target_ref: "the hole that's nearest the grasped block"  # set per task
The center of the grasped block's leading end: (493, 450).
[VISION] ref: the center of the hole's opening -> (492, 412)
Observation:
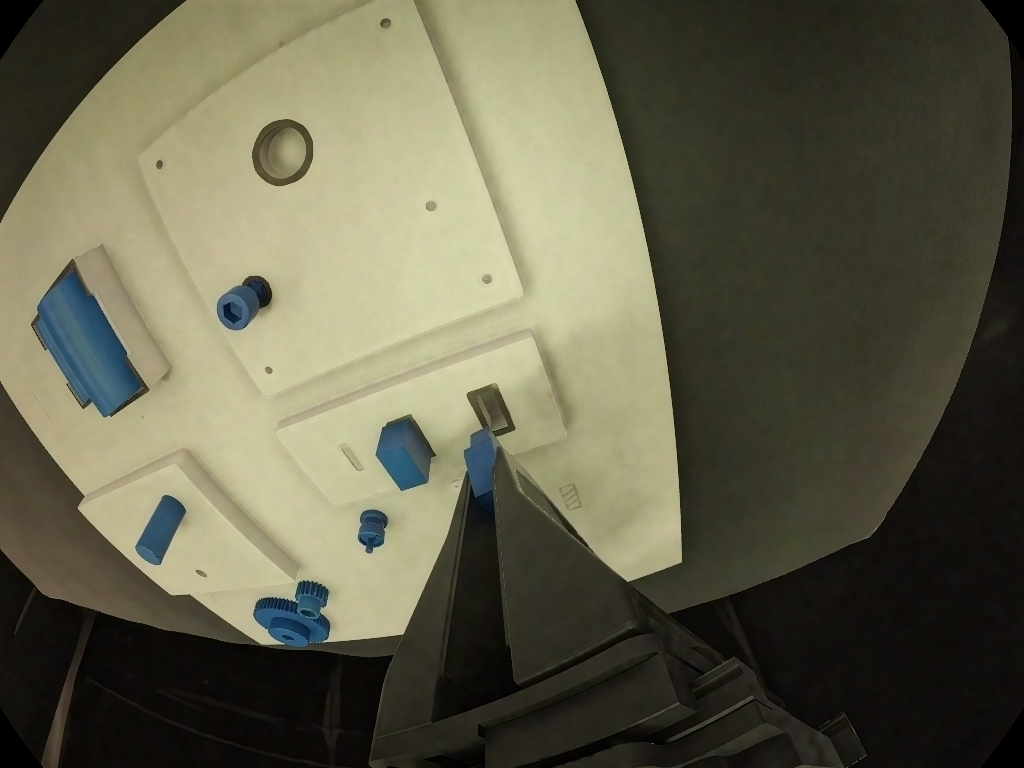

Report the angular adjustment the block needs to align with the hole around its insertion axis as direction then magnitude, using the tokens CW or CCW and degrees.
CW 9.7

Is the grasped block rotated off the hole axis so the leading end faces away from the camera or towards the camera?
Away

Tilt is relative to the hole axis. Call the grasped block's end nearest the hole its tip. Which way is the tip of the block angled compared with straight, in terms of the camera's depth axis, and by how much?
Away from the camera, 7.8°

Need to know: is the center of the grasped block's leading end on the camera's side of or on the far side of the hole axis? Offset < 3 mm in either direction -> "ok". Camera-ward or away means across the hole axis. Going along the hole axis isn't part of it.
Camera's side

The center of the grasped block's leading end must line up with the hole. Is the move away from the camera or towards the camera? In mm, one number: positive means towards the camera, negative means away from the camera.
-5.6

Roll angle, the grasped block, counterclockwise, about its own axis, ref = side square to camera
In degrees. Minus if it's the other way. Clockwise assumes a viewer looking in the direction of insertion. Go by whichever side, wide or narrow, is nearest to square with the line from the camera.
26.4

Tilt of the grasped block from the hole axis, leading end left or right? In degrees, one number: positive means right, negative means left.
0.6

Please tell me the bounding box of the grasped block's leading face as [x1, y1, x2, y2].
[470, 425, 516, 474]

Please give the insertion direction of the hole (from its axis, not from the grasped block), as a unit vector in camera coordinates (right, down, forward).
[-0.10, -0.53, 0.84]

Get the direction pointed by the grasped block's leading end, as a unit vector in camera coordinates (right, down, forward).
[-0.08, -0.42, 0.91]

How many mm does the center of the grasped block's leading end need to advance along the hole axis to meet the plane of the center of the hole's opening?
28.9 mm

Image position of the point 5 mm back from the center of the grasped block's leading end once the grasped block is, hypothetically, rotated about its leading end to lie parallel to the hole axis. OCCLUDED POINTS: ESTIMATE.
(494, 461)

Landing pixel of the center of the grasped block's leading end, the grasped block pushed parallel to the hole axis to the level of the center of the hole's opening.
(488, 400)
